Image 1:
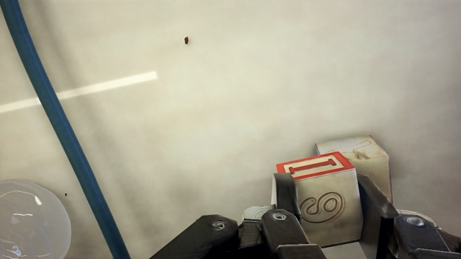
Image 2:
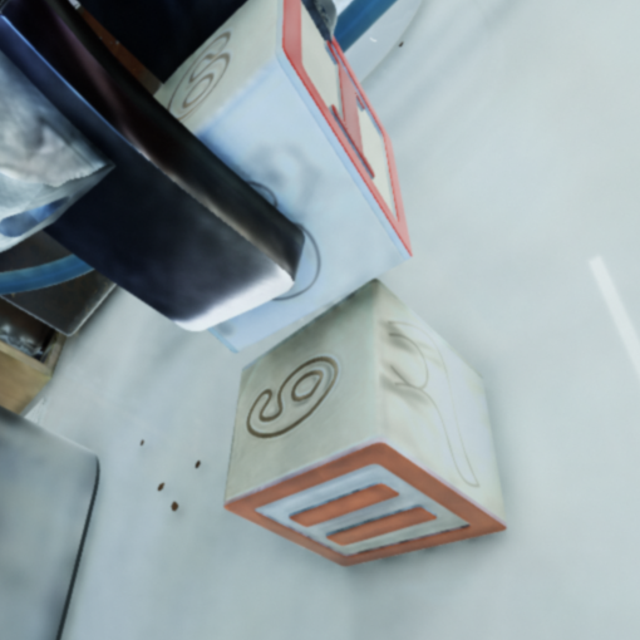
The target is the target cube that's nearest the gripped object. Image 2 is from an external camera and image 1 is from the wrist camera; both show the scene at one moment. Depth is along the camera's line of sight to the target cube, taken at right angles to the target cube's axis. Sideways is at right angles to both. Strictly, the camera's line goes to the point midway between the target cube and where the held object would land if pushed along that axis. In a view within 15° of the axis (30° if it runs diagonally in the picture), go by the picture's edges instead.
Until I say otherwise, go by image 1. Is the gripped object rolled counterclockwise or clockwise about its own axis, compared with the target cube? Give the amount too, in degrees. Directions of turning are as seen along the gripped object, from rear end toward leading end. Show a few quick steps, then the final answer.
Across its leading end, its midline runs from (281, 194) to (343, 182)
Matched to the target cube, that would run from (281, 193) to (343, 183)
So it's rolled about 2° counterclockwise
Answer: 2° counterclockwise
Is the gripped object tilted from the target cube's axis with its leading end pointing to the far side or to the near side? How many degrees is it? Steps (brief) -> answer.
If it were straight, the gripped object would be seen about 28° from end-on
It's seen about 20° from end-on
Its rear end leans 28 - 20 = 8° to the near side, so its leading end points to the far side
Answer: 8° to the far side
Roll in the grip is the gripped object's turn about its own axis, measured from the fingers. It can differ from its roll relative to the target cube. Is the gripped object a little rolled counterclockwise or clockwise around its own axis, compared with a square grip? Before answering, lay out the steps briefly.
Across its leading end, its midline runs from (281, 194) to (343, 182)
Square in the fingers, that would run from (280, 187) to (344, 189)
So it's rolled about 13° counterclockwise
Answer: counterclockwise
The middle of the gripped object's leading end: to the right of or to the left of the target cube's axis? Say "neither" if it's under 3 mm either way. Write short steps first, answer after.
Leading end at (312, 188), target cube at (360, 189)
Gap along the axis ≈ 5.6 mm
Pushed straight on, it lands at (310, 183)
Its miss has a component of 41.8 px left
Scale that way ≈ 2.1 px/mm
Offset = 41.8 / 2.1 = 19.9 mm
Answer: left
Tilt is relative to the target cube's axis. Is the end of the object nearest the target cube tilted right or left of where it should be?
left
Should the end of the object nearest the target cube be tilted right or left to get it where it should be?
right
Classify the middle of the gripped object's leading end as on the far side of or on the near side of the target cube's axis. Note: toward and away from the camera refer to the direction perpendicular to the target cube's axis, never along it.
near side
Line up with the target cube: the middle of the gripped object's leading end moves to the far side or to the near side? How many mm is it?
13.7 mm to the far side
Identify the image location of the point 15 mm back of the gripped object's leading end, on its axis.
(318, 199)
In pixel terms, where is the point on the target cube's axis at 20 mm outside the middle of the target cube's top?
(373, 210)
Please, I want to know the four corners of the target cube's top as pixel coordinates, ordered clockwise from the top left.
(325, 165), (390, 155), (394, 212), (331, 221)
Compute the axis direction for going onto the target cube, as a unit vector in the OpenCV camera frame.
[0.04, -0.31, 0.95]
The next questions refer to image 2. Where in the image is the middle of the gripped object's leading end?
(312, 251)
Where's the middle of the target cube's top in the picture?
(294, 396)
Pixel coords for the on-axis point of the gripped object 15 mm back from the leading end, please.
(255, 181)
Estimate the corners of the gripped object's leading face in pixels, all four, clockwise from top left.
(244, 245), (395, 138), (414, 259), (233, 357)
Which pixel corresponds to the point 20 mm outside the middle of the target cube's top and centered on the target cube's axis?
(195, 326)
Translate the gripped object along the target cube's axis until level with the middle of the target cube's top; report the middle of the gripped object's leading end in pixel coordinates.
(334, 271)
